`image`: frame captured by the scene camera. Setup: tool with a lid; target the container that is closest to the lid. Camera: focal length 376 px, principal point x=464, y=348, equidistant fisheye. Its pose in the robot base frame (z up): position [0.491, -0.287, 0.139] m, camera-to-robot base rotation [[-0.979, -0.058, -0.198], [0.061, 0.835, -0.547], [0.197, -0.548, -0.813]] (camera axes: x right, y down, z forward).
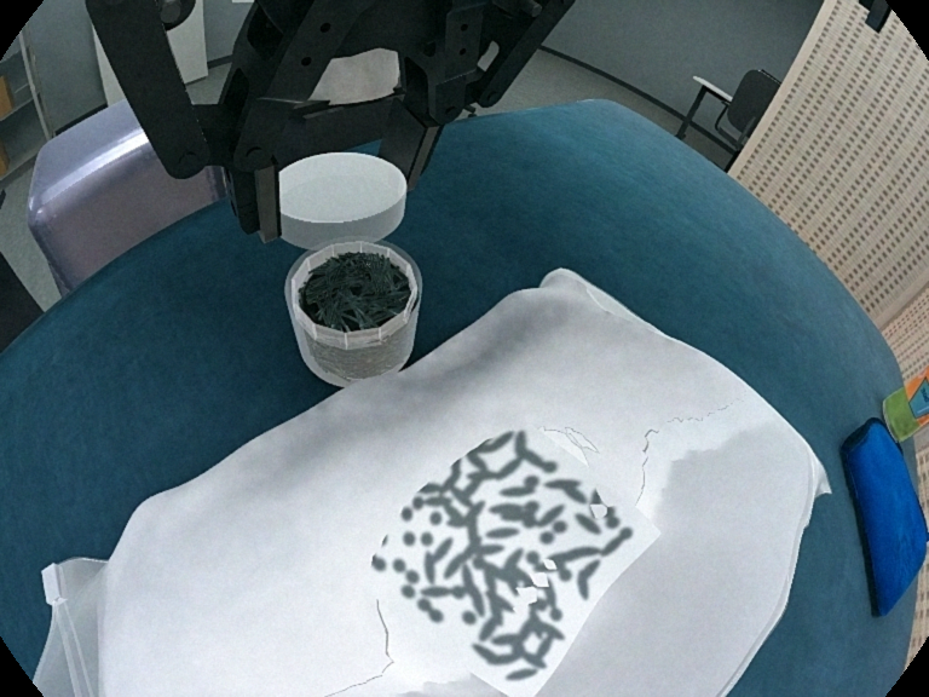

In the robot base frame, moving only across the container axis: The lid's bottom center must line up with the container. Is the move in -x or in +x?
-x
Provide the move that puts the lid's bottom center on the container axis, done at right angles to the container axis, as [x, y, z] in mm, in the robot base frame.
[-10.5, 28.8, 0.0]
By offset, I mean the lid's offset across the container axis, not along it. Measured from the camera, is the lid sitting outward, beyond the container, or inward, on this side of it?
Outward
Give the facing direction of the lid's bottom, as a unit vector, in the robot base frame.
[0.00, 0.03, -1.00]
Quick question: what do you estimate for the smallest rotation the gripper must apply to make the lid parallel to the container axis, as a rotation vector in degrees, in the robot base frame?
[-1, 0, 0]
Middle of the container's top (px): x=353, y=282
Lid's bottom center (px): x=337, y=207
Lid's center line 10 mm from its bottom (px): x=336, y=186
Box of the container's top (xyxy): [290, 241, 416, 335]
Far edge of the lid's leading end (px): x=337, y=175
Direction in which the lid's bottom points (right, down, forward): [-0.19, 0.57, 0.80]
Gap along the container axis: 13 mm
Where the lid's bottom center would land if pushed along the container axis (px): x=338, y=232
